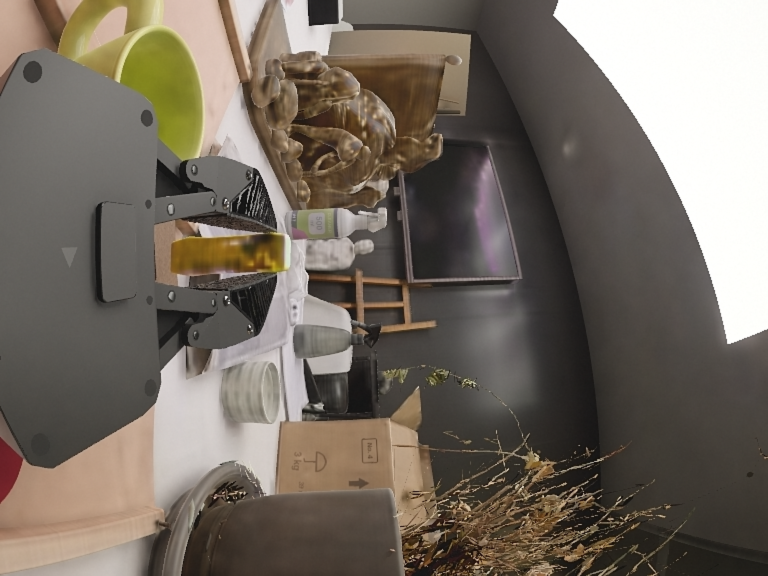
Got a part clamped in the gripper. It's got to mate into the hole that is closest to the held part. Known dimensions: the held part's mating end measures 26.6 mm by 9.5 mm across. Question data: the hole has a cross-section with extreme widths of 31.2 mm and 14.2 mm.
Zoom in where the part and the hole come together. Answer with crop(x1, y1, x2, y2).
crop(30, 170, 260, 400)
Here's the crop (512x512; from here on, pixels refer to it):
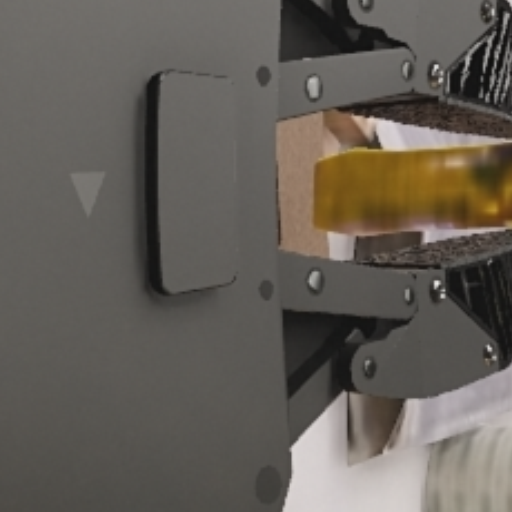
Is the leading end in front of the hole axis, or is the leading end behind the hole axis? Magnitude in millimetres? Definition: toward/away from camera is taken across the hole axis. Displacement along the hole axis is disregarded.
Behind, 1.6 mm
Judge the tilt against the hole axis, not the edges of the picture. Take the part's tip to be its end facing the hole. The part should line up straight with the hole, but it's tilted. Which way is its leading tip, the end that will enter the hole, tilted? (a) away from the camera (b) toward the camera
a
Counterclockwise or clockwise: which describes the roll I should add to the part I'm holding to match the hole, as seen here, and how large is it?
Counterclockwise, 6°.
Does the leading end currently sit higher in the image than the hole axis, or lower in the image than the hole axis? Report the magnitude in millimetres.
Higher, 0.6 mm
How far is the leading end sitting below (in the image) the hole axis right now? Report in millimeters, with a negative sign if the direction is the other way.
-0.6
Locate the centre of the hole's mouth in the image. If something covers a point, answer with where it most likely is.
x=267, y=201
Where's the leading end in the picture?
x=319, y=195
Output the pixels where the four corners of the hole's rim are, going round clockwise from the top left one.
x=252, y=153, x=277, y=154, x=282, y=247, x=258, y=251
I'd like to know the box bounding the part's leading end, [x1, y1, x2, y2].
[310, 158, 330, 230]
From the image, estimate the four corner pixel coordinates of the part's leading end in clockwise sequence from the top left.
x=312, y=158, x=330, y=161, x=328, y=230, x=310, y=230
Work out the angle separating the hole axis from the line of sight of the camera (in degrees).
53°
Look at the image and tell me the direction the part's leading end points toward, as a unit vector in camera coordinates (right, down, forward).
[-0.99, 0.00, 0.14]
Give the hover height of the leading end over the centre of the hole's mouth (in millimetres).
21.3 mm
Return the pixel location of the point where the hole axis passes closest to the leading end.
x=317, y=197
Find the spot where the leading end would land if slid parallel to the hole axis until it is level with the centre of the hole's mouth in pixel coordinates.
x=269, y=199
